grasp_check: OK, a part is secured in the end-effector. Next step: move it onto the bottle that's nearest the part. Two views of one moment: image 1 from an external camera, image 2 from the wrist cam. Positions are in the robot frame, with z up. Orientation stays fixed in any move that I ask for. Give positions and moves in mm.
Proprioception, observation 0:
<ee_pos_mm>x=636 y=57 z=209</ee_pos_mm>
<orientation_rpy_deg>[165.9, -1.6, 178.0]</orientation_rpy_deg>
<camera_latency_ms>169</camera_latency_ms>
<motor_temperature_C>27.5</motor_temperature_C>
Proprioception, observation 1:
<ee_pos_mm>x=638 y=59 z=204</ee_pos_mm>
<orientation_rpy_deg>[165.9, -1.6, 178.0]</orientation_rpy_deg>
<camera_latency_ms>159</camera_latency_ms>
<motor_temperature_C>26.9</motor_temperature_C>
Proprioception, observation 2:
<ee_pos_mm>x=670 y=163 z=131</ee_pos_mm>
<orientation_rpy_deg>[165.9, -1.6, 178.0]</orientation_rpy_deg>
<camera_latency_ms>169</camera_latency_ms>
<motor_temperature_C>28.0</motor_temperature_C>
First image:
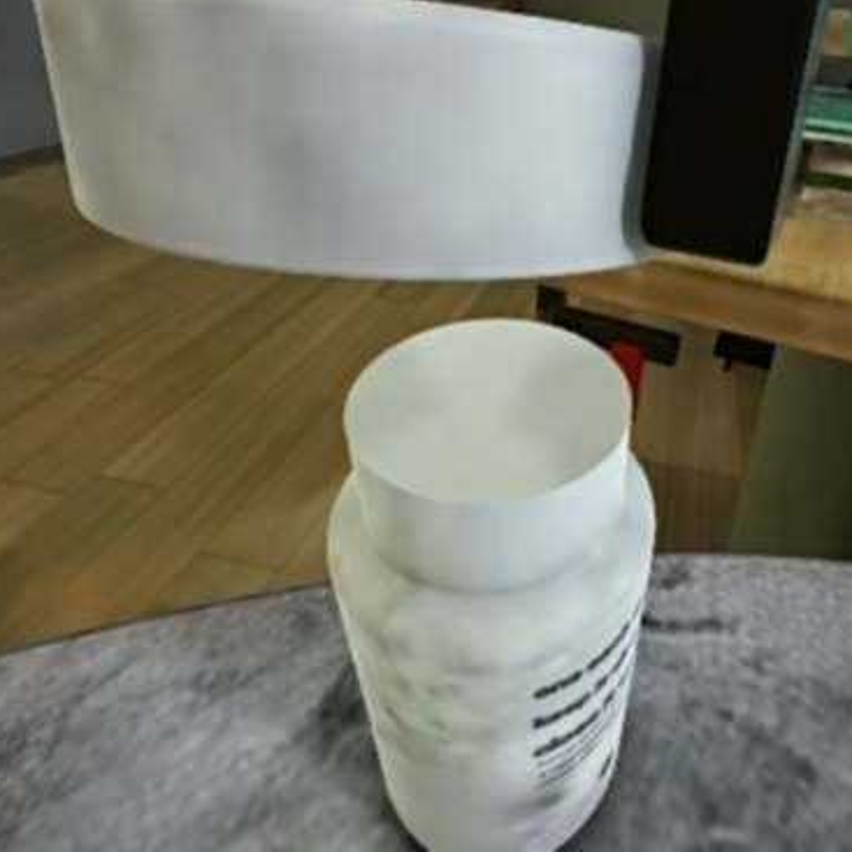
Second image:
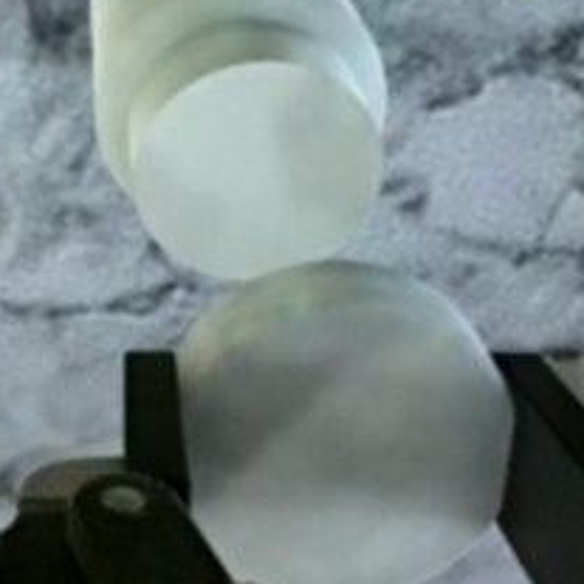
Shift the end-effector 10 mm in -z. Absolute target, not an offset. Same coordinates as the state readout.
x=670 y=163 z=121
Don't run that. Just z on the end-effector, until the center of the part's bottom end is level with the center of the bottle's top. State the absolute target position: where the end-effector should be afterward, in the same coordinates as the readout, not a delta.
x=670 y=163 z=95
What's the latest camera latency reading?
169 ms
